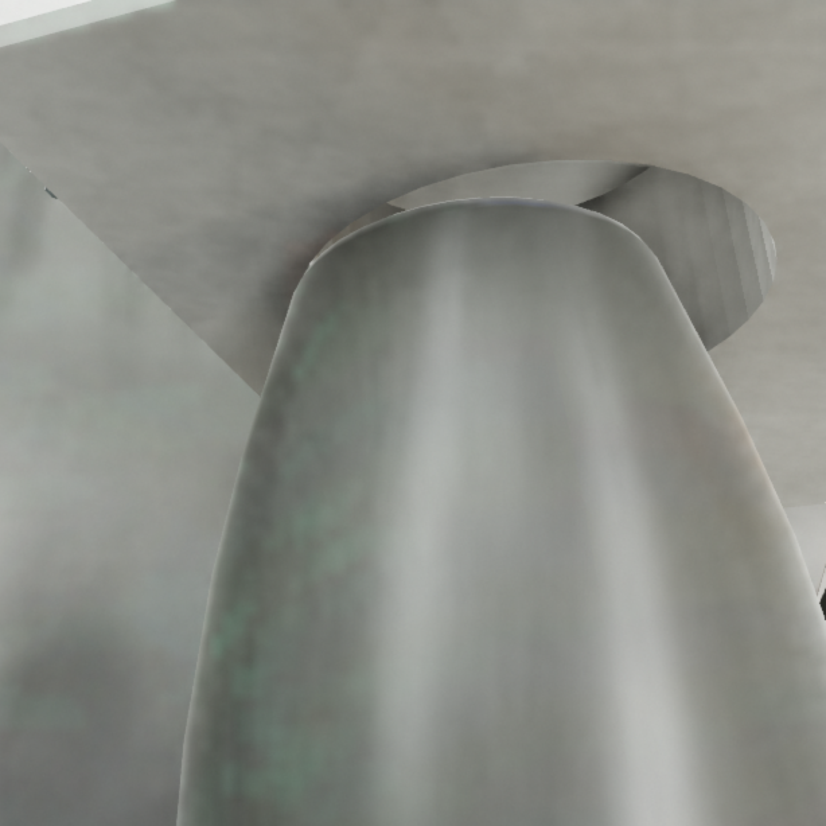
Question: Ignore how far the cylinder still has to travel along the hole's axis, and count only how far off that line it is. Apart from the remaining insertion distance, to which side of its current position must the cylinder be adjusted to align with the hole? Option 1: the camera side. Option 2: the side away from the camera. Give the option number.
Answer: 2
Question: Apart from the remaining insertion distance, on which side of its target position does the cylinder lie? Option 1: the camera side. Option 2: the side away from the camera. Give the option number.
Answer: 1
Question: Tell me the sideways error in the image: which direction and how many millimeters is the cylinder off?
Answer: Left, 4 mm
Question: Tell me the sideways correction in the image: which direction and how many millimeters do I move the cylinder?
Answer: Right, 4 mm
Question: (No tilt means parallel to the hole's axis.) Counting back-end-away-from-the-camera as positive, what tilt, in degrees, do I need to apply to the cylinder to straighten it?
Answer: -3 degrees
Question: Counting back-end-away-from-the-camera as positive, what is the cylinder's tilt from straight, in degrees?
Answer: 3 degrees
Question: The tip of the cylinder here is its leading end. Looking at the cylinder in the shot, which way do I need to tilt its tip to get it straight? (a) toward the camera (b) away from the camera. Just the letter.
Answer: b
